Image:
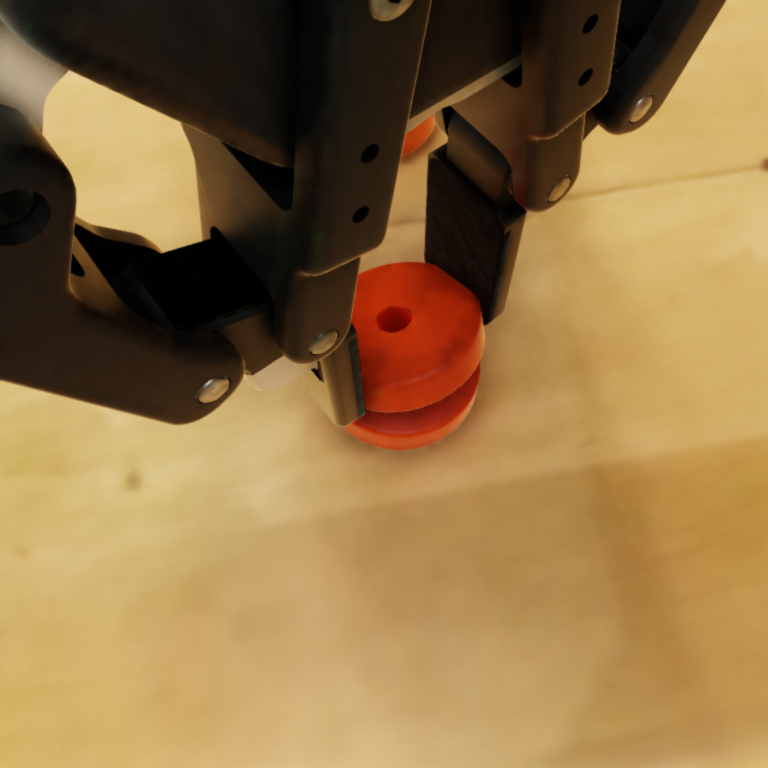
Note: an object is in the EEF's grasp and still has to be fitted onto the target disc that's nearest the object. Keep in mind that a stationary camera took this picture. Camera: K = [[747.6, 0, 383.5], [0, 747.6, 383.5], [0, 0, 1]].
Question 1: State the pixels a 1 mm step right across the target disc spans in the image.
4.4
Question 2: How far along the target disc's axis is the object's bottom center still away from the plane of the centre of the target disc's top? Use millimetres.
6.4 mm
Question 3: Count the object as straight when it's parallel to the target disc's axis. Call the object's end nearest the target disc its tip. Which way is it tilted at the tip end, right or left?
right
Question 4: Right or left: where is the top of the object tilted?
left
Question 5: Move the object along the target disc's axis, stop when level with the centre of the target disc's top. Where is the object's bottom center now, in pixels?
(401, 361)
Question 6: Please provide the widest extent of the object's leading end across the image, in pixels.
167 px
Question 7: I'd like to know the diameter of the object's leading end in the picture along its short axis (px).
121 px
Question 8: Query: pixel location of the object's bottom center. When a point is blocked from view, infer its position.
(401, 347)
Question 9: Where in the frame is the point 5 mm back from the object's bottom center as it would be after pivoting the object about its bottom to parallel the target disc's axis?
(401, 336)
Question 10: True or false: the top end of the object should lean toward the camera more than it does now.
True
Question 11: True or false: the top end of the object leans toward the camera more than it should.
False
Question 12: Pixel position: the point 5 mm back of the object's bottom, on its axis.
(397, 332)
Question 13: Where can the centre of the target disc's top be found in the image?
(400, 361)
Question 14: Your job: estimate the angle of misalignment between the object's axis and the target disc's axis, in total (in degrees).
17.4 degrees
